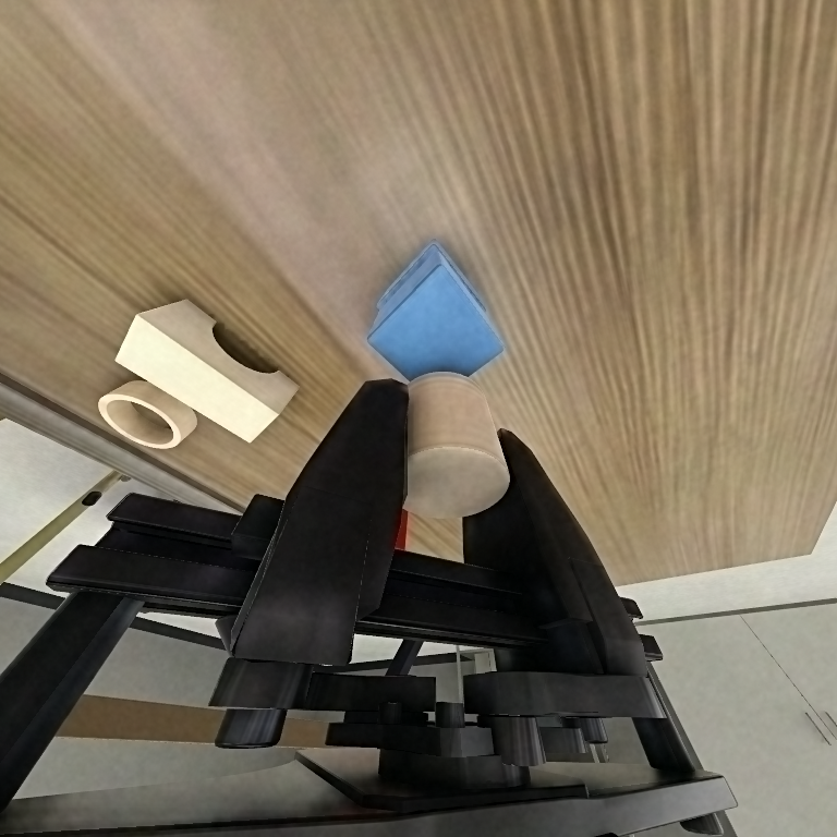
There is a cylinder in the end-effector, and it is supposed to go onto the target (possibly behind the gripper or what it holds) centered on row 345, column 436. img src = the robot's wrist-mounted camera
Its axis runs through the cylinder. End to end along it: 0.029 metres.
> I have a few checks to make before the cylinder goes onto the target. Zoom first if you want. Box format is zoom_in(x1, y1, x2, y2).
zoom_in(290, 200, 640, 550)
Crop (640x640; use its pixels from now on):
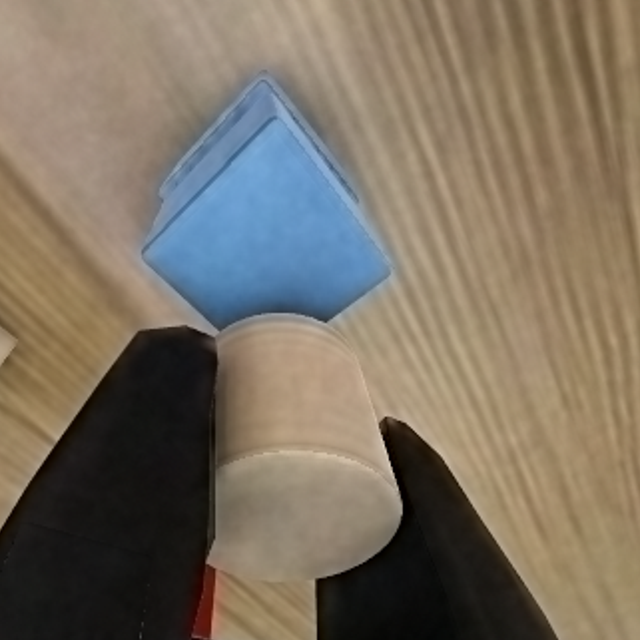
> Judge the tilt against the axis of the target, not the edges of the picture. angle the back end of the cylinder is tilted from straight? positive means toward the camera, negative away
-3°
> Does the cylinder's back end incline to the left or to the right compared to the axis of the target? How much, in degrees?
1° right
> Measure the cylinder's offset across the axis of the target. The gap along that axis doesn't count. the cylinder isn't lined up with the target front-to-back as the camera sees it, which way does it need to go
forward, toward the camera
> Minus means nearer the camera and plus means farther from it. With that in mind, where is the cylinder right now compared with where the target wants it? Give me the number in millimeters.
+19.7 mm
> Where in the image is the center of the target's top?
x=267, y=265
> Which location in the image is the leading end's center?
x=275, y=382
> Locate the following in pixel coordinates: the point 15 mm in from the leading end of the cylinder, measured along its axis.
x=280, y=445
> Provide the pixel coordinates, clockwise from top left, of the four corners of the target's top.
x=276, y=112, x=399, y=274, x=260, y=374, x=135, y=257
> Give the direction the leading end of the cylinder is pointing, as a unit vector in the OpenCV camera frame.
[0.01, -0.66, 0.76]
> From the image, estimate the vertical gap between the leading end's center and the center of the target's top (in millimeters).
3.9
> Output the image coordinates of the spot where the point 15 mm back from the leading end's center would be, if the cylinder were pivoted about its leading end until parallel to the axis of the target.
x=278, y=442
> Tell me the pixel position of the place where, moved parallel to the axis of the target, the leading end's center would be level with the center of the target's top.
x=274, y=370
